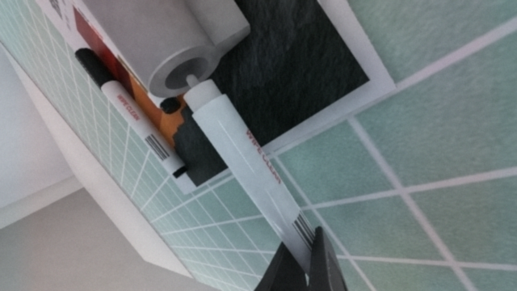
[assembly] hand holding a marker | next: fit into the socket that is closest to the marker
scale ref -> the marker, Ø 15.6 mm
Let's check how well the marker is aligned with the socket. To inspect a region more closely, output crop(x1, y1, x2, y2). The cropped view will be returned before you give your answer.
crop(110, 10, 330, 230)
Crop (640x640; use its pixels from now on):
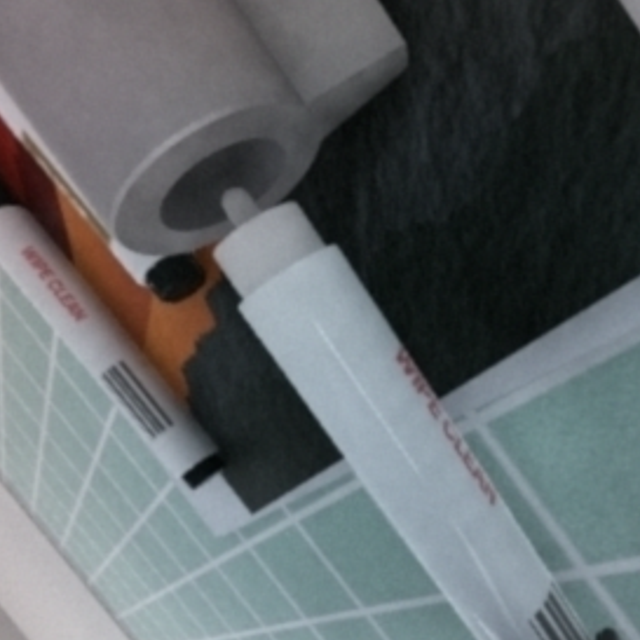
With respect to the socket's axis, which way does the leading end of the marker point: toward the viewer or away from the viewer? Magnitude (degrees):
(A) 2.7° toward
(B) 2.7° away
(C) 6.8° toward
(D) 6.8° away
C
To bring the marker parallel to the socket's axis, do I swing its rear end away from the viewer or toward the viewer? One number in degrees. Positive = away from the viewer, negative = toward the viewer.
-6.8
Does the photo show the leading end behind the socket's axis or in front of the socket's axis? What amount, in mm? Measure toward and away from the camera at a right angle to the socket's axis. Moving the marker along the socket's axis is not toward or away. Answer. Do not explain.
3.4 mm in front
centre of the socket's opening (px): (226,187)
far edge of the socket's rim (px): (242,210)
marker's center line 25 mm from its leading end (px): (337,349)
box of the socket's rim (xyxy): [159, 137, 286, 231]
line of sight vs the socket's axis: 66.4°
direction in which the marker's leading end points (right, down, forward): [-0.54, -0.82, -0.20]
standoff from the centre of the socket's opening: 1.9 mm
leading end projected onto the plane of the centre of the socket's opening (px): (219,178)
